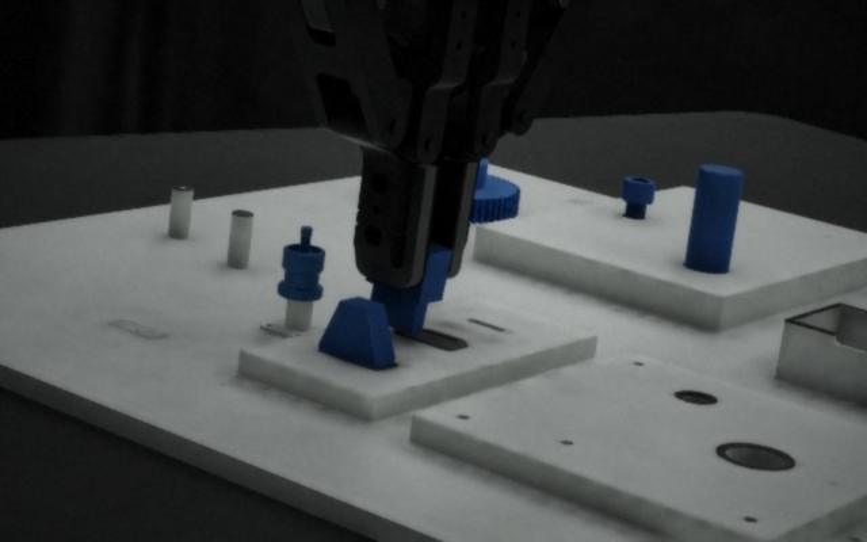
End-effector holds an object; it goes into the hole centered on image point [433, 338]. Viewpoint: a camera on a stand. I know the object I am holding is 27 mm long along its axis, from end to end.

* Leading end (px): (396, 324)
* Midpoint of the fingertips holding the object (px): (409, 252)
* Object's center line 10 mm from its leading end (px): (403, 293)
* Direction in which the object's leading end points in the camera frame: [-0.21, 0.93, 0.29]
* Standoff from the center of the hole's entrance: 3.1 mm
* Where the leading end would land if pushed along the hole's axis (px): (395, 333)
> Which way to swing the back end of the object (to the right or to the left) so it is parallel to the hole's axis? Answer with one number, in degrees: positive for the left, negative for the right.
5
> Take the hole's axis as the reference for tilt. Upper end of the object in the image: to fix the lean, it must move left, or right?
left
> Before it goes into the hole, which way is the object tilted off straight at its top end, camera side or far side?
Camera side
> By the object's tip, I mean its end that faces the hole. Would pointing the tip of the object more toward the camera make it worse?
No
